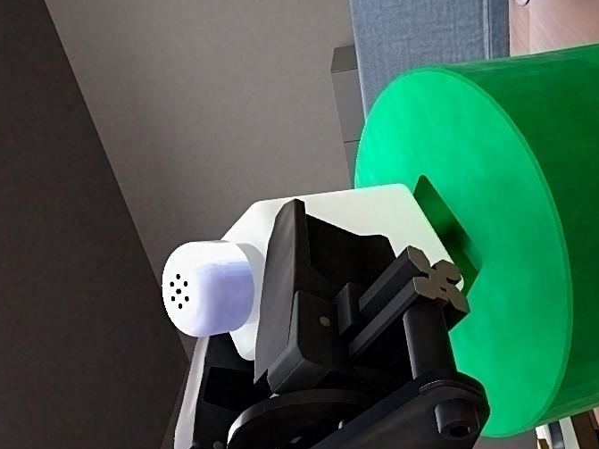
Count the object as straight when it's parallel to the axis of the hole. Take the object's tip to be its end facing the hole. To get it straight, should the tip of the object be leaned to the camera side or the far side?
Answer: Lean it 25° to the camera side.

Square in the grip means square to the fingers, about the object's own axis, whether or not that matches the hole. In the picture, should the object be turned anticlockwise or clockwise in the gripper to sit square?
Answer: anticlockwise

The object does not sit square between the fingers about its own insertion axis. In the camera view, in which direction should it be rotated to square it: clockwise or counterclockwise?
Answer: Counterclockwise

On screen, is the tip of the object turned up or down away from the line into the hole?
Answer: down

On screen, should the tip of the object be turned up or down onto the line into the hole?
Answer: up

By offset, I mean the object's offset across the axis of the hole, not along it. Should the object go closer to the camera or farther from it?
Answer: Farther

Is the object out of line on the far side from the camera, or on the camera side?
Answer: On the camera side, 3.5 mm.

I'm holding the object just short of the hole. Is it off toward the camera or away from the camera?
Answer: It's off toward the camera.

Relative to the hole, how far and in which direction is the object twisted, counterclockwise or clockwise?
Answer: It's twisted 11° clockwise.

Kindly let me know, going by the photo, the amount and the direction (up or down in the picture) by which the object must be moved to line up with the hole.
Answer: Up, 0.8 mm

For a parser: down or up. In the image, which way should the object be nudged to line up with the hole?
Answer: up
